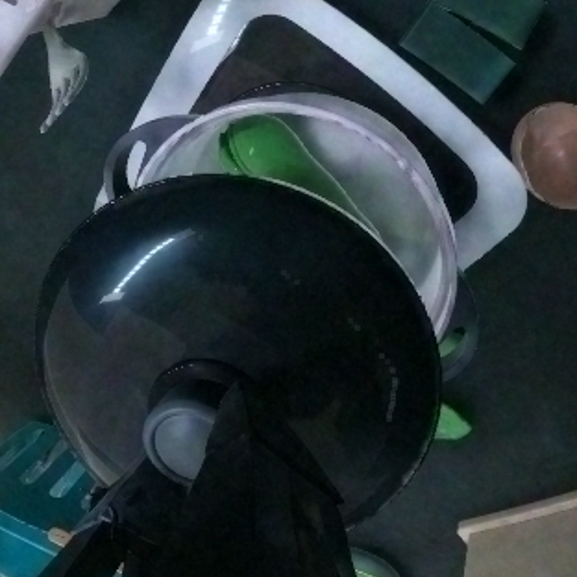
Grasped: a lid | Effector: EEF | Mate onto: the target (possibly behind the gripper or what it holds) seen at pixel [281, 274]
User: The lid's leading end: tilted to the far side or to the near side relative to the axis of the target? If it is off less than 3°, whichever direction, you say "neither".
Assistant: far side

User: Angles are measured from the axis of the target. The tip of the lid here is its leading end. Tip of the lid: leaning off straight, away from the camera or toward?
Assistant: Away

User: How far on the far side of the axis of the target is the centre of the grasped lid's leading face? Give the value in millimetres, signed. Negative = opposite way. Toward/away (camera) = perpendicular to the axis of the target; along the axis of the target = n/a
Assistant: 9.1
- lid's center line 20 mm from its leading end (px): [203, 427]
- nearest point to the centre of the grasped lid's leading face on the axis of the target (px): [230, 364]
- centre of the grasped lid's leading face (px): [224, 386]
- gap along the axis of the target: 47.9 mm
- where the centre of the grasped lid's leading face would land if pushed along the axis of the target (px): [274, 295]
